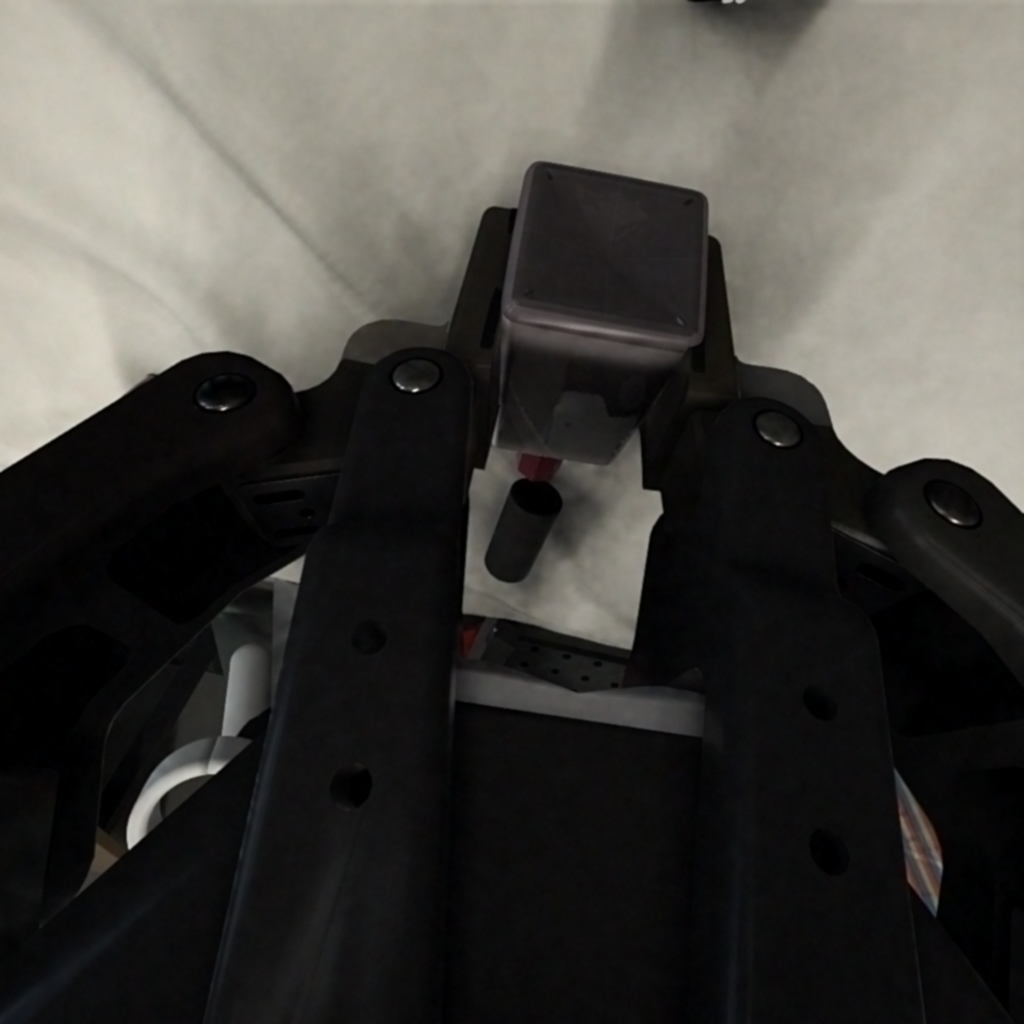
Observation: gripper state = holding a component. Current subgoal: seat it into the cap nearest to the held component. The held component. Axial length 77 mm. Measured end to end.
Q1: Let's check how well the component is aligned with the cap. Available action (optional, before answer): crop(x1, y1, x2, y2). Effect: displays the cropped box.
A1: crop(400, 280, 700, 580)
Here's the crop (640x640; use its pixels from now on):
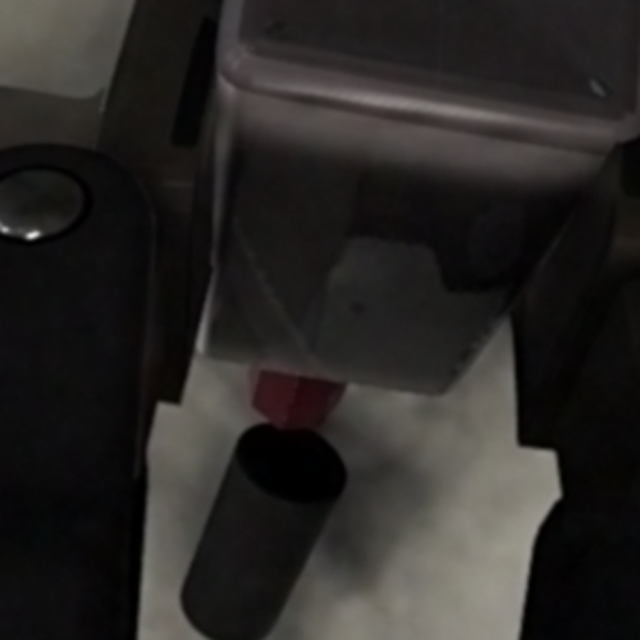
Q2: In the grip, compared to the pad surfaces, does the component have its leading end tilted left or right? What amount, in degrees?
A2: left, 2 degrees
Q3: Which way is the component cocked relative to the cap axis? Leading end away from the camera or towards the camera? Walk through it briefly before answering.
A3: If it were straight, the component would be seen about 53° from end-on
It's seen about 23° from end-on
Its rear end leans 53 - 23 = 30° towards the camera, so its leading end points away from the camera
Final answer: away
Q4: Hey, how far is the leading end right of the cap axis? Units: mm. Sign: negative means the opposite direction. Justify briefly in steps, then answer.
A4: Leading end at [294, 387], cap at [292, 461]
Gap along the axis ≈ 13.0 mm
Pushed straight in, it lands at [265, 454]
Its miss has a component of 26.6 px left
Scale that way ≈ 7.02 px/mm
Offset = 26.6 / 7.02 = 3.8 mm
Final answer: -3.8
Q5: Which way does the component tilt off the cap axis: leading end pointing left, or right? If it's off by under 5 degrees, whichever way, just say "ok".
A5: ok
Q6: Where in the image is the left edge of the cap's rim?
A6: [246, 441]
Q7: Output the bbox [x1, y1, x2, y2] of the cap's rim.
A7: [244, 426, 338, 498]
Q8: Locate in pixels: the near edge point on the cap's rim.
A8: [279, 492]
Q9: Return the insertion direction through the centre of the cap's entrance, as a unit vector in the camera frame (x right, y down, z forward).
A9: [-0.27, 0.67, 0.69]
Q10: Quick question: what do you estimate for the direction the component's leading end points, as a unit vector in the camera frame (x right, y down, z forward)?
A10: [-0.08, 0.28, 0.96]
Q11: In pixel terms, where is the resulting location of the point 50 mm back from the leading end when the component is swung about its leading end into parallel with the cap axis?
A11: [447, 19]
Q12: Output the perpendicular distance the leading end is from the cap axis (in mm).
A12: 3.9 mm
